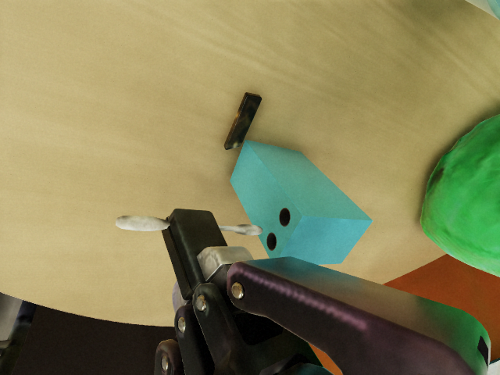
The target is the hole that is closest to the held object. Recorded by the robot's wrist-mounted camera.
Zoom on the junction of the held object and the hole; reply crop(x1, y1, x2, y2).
crop(190, 180, 290, 280)
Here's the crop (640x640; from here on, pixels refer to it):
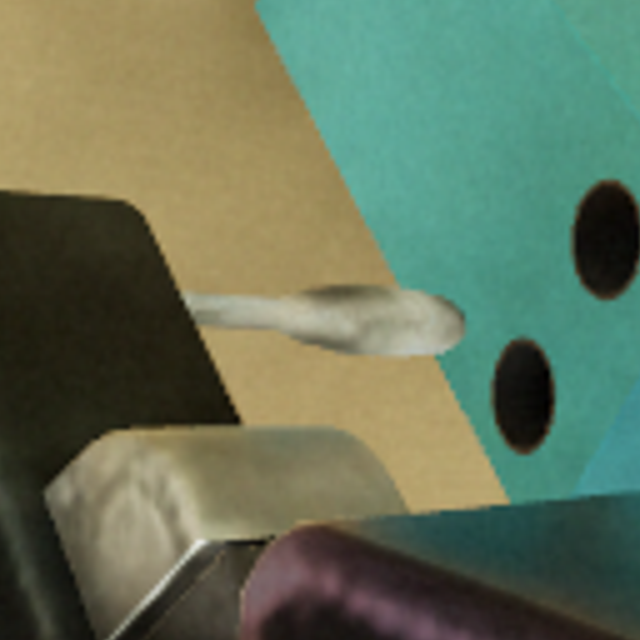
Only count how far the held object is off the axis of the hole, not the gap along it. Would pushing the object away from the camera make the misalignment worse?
Yes
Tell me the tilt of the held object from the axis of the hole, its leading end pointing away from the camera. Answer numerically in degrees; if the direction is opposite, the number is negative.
15
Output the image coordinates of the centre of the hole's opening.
[522, 395]
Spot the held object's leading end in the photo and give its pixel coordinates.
[458, 325]
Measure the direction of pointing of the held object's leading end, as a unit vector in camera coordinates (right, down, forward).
[0.72, 0.16, 0.68]
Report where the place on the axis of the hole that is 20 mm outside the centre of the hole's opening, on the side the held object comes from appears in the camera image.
[333, 393]
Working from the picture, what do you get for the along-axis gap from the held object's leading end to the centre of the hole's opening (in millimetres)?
6.2
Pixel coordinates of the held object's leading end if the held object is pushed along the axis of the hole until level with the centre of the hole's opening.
[513, 327]
